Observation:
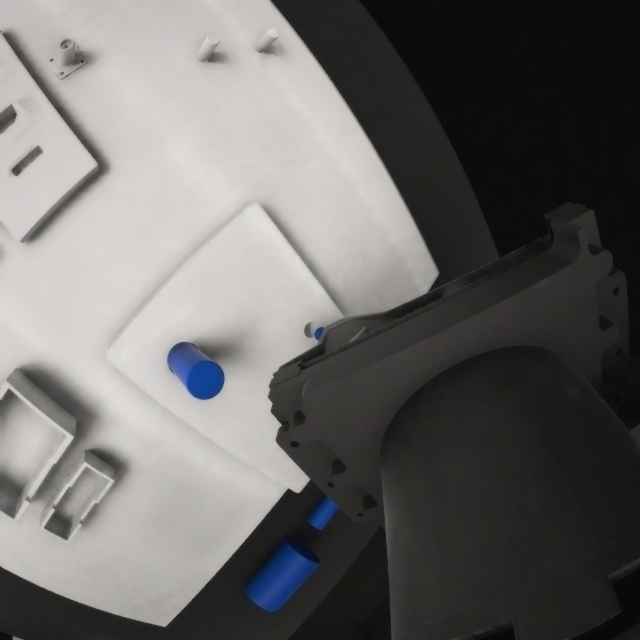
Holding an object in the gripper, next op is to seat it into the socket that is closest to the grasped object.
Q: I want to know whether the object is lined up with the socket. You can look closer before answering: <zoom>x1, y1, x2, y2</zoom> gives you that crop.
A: <zoom>270, 310, 370, 410</zoom>
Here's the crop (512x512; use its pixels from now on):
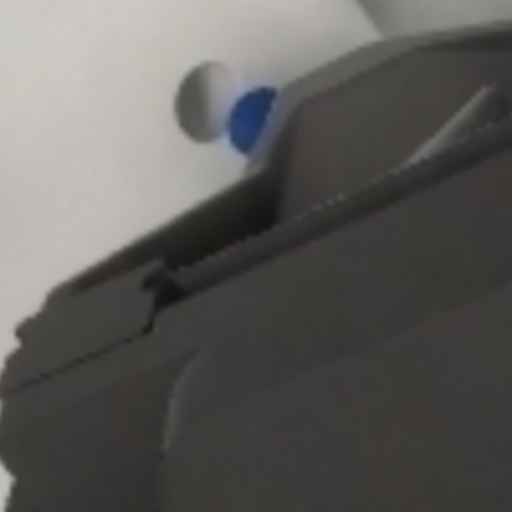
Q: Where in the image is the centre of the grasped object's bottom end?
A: [258, 121]
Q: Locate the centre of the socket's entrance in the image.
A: [210, 102]
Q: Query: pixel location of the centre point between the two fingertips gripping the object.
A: [368, 119]
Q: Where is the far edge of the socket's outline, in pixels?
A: [241, 110]
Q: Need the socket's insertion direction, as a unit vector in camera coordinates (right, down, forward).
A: [-0.59, -0.12, 0.79]
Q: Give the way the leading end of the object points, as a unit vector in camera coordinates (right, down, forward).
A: [-0.44, -0.16, 0.88]
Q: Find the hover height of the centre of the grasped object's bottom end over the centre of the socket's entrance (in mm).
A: 4.4 mm
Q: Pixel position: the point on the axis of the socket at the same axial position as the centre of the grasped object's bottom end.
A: [233, 108]
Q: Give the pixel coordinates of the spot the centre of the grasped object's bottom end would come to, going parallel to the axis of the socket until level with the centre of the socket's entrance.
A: [235, 115]
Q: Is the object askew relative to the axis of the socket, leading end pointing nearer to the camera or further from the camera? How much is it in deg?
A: Hard to tell from this view: probably between 15.0° nearer and 14.0° further. A closer look or another angle would help.
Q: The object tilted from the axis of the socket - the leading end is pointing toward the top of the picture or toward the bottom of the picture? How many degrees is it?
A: Can't tell exactly from this view: probably between 10.0° up and 19.0° down. A closer look or another angle would help.
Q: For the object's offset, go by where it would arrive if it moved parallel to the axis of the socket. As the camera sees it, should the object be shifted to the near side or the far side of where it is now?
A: the near side
